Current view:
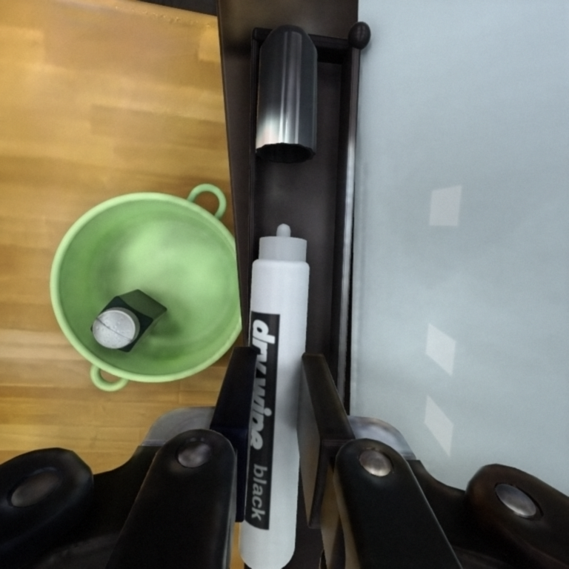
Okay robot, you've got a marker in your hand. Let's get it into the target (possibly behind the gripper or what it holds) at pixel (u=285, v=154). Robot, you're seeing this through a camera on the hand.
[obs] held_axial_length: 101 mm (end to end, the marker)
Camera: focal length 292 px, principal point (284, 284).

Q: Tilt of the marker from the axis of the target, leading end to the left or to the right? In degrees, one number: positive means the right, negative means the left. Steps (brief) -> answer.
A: Leading end at (284, 223)
50 mm back along its center line: (275, 385)
If it were straight, that would be at (279, 380)
The difference has a component of 3.3 px to the left
At about 3.16 px/mm, that's 3.3 / 3.16 = 1.0 mm
Its tail end leans asin(1.0 / 50) = 1° that way, so its leading end points to the right
So: 1

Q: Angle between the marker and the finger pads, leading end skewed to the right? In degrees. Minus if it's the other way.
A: -1

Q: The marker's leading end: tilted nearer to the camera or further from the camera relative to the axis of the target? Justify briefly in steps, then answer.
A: Leading end at (284, 223)
50 mm back along its center line: (275, 385)
If it were straight, that would be at (279, 380)
The difference has a component of 5.9 px nearer to the camera
At about 1.37 px/mm, that's 5.9 / 1.37 = 4.3 mm
Its tail end leans asin(4.3 / 50) = 5° that way, so its leading end points further from the camera
So: further
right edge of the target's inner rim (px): (311, 154)
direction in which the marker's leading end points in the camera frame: [0.05, -1.00, -0.01]
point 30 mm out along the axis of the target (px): (282, 252)
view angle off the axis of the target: 72°
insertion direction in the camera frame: [0.03, -0.99, -0.10]
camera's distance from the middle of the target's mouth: 9.8 cm
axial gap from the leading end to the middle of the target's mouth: 21.2 mm
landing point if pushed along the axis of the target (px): (286, 152)
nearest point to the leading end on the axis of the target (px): (283, 224)
